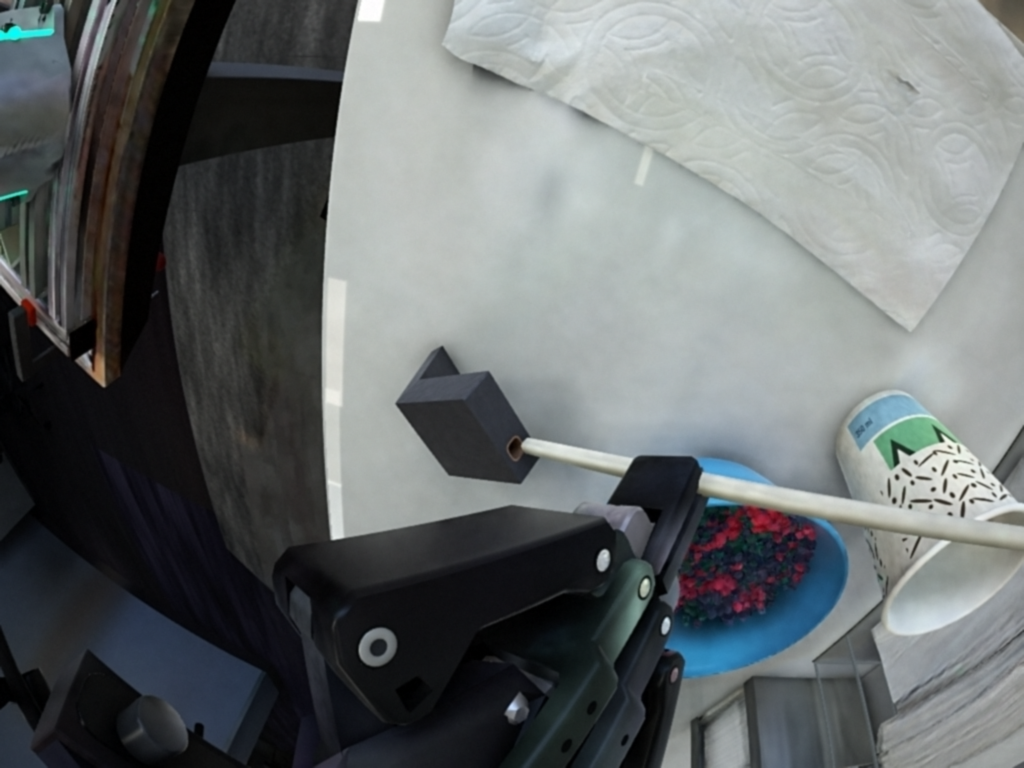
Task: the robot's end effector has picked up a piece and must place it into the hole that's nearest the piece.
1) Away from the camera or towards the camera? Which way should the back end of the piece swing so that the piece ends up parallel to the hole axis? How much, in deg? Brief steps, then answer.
If it were straight, the piece would be seen about 47° from end-on
It's seen about 38° from end-on
Its back end leans 47 - 38 = 9° towards the camera, so its leading end points away from the camera
Final answer: Away, 9°
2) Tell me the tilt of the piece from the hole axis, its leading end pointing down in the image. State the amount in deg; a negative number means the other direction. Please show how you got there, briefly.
Leading end at (526, 445)
50 mm back along its center line: (618, 466)
If it were straight, that would be at (634, 448)
The difference has a component of 18.3 px down in the image
At about 3.0 px/mm, that's 18.3 / 3.0 = 6.1 mm
Its back end leans asin(6.1 / 50) = 7° that way, so its leading end points up in the image
Final answer: -7
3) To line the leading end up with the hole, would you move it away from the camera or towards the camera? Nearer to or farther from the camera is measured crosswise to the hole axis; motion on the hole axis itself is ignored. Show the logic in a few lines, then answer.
Leading end at (526, 445), hole at (515, 448)
Gap along the axis ≈ 3.1 mm
Pushed straight in, it lands at (521, 445)
Its miss has a component of 5.2 px away from the camera
Scale that way ≈ 1.71 px/mm
Offset = 5.2 / 1.71 = 3.0 mm
Final answer: Towards
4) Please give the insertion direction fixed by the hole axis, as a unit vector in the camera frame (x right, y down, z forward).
[-0.71, 0.06, 0.70]
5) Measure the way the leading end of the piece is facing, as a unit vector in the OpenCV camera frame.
[-0.57, -0.04, 0.82]
